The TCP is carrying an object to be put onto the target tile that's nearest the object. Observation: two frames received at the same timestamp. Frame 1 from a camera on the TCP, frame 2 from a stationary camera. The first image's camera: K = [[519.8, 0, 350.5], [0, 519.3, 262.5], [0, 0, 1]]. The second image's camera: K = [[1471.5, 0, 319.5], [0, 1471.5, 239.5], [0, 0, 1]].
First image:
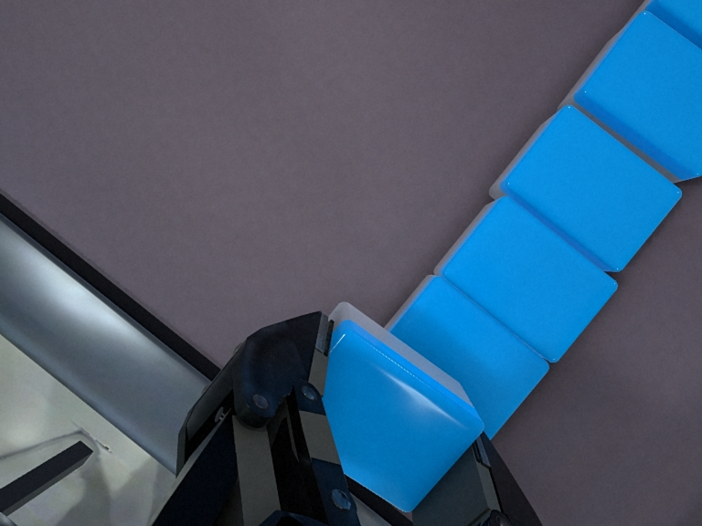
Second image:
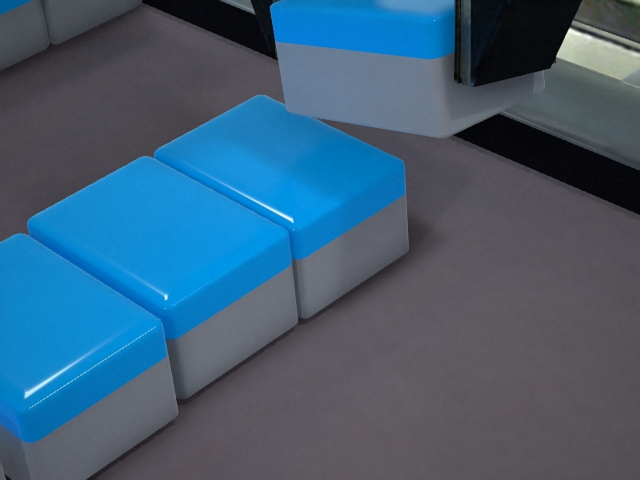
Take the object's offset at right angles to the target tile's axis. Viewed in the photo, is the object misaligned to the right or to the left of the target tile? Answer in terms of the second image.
Right

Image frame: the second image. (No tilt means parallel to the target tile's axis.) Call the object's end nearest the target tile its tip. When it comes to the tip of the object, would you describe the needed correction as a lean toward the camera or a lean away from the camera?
Away

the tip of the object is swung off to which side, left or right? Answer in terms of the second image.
right

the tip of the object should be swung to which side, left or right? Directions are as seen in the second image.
left

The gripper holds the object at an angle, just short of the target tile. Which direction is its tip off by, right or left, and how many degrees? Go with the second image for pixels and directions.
Right, 4 degrees

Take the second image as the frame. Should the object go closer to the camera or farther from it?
Closer

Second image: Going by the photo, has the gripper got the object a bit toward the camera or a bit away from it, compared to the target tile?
A bit away from the camera, 1.4 mm.
